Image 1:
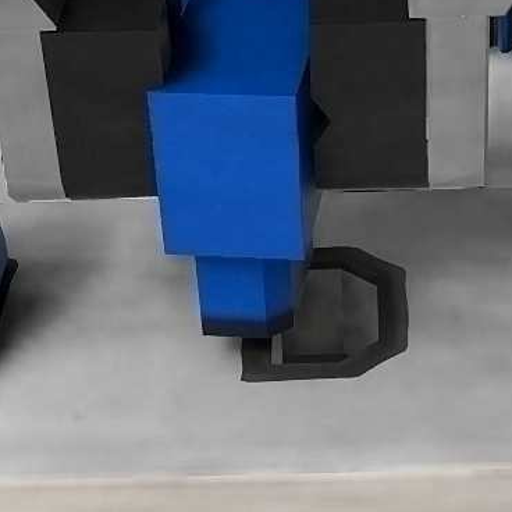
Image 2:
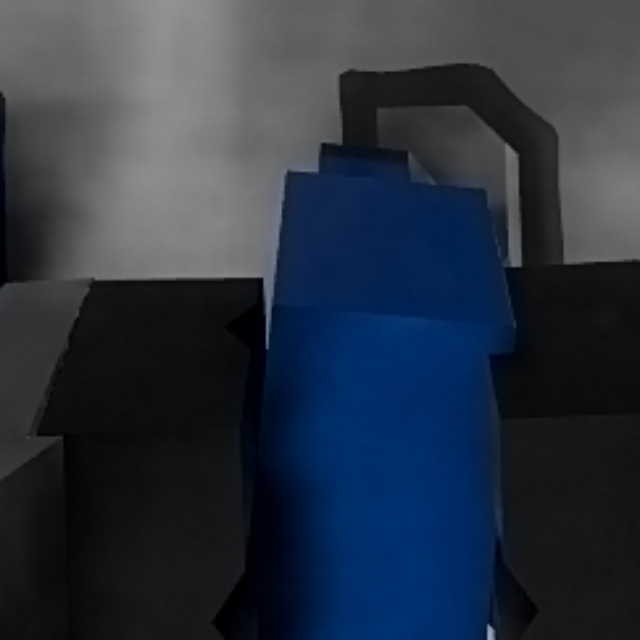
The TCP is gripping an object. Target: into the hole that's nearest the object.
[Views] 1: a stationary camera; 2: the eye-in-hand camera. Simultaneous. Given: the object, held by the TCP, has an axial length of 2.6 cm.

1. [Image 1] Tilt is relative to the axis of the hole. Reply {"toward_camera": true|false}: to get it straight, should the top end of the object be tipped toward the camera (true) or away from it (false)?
{"toward_camera": false}
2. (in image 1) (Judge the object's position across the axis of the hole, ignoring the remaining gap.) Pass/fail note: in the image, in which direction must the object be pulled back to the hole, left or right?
Right
